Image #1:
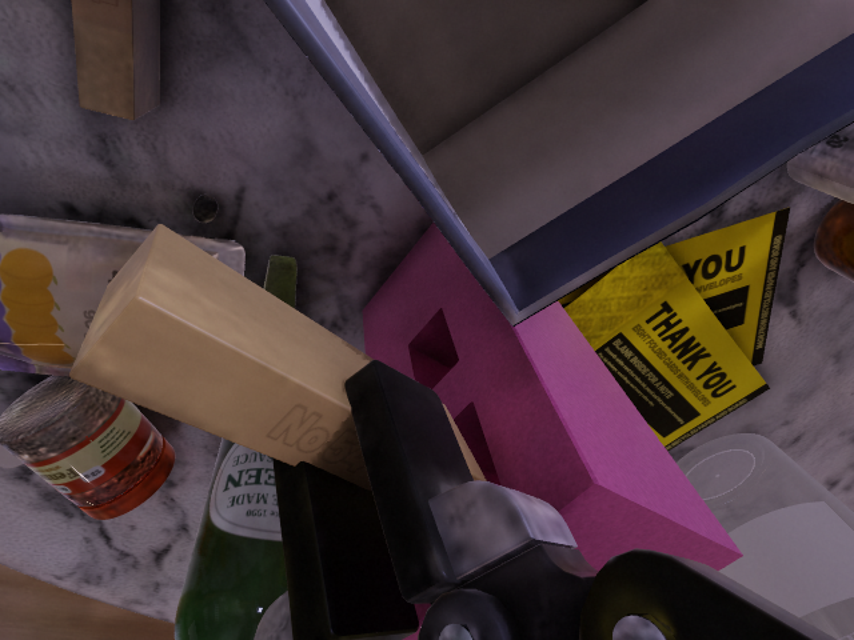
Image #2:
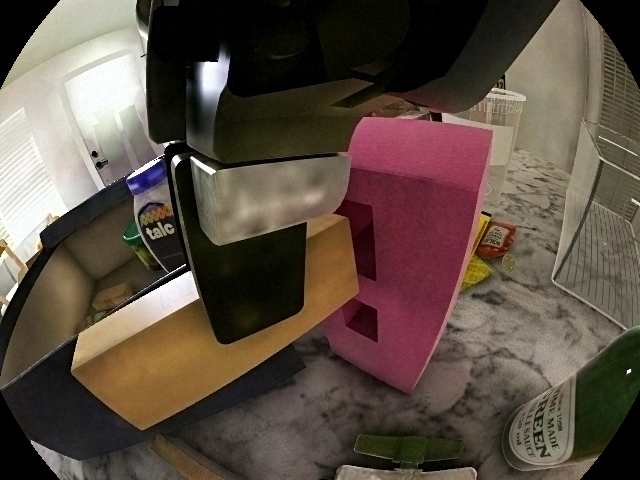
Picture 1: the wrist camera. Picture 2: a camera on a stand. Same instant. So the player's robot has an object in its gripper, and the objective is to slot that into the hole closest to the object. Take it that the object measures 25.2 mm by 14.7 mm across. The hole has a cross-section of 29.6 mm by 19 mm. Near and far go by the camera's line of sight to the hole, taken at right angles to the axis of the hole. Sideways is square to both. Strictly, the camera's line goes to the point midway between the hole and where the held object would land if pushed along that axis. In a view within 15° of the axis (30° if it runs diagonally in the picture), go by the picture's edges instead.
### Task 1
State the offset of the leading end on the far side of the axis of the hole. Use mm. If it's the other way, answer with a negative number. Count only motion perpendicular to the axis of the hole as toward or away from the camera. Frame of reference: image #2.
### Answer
0.0
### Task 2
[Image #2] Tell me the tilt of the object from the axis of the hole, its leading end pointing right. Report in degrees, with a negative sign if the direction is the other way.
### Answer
+12
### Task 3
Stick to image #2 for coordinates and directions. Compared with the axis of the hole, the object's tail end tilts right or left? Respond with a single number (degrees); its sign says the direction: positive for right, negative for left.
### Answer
-12
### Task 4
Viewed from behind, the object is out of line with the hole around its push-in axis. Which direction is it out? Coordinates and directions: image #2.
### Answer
Counterclockwise
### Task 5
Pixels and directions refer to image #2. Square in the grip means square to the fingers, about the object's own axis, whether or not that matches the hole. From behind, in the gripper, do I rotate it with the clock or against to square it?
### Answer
with
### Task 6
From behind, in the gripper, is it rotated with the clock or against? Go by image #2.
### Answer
against
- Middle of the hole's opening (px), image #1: [460, 467]
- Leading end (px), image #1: [443, 460]
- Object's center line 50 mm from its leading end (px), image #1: [266, 367]
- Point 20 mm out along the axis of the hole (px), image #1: [394, 439]
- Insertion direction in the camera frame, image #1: [0.77, 0.45, 0.44]
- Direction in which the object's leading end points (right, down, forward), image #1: [0.64, 0.50, 0.59]
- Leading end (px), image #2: [338, 250]
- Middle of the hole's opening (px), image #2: [348, 239]
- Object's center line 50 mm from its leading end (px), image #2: [182, 343]
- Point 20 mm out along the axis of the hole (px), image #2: [306, 282]
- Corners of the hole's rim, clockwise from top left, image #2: [316, 192], [372, 205], [376, 281], [331, 263]
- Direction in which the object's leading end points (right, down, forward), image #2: [0.76, -0.43, 0.49]
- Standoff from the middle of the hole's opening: 5.6 mm
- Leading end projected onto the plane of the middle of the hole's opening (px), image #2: [348, 239]
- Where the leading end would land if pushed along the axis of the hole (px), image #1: [460, 467]
